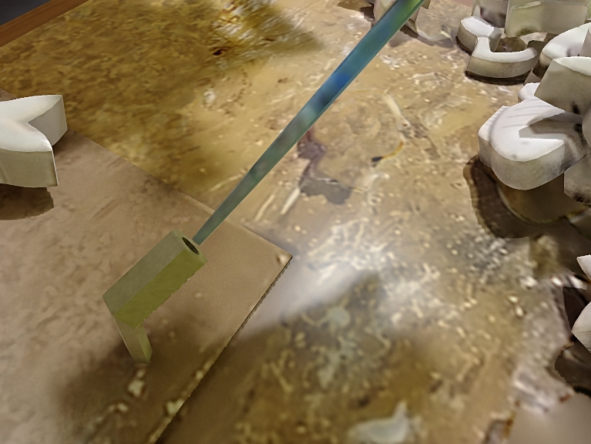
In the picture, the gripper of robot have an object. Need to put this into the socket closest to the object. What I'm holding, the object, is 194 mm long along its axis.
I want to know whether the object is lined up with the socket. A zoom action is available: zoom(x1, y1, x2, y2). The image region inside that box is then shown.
zoom(160, 180, 270, 290)
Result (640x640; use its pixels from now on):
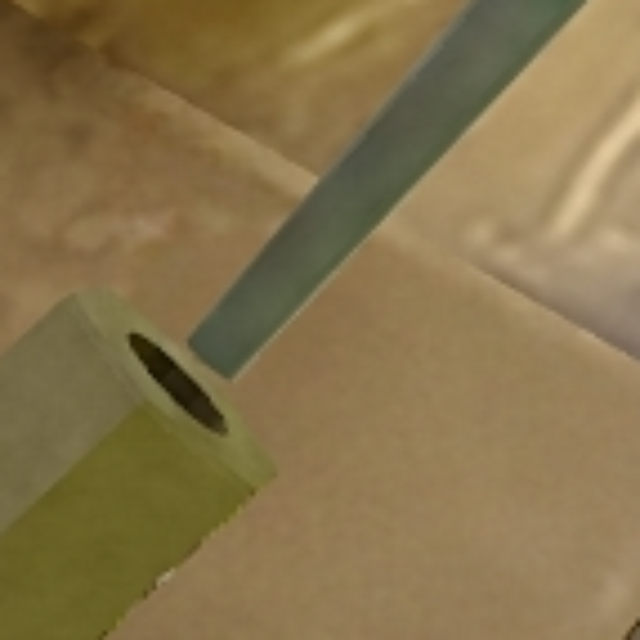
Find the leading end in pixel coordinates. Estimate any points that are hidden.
[210, 360]
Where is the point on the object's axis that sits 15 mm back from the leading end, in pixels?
[385, 159]
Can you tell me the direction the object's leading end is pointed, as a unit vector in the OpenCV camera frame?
[-0.66, 0.75, 0.05]
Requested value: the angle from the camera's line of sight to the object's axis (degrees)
78
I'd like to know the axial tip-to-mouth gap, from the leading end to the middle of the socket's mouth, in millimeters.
2.5
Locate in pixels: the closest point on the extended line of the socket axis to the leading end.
[211, 353]
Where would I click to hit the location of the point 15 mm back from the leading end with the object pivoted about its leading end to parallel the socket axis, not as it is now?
[405, 178]
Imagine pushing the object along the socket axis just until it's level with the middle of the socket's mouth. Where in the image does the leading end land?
[177, 391]
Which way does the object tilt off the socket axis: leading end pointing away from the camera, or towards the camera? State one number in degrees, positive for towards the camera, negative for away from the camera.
-1
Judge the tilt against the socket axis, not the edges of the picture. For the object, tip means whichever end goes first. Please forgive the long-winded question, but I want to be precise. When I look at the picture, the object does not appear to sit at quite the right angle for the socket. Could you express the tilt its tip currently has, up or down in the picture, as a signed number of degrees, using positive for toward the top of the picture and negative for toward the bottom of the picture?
-6°
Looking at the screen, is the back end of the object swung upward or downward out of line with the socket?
upward
